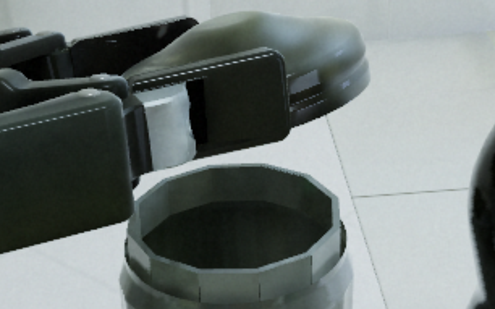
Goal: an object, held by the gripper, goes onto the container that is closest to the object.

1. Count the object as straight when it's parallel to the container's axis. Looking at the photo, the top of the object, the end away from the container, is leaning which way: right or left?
left

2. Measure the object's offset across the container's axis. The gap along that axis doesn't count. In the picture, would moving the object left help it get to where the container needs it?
Yes

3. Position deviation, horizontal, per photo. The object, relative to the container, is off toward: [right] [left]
Right

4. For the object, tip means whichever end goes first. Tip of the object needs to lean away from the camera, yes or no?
Yes

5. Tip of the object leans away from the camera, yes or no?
No

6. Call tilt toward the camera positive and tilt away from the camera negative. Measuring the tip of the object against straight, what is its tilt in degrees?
+11°
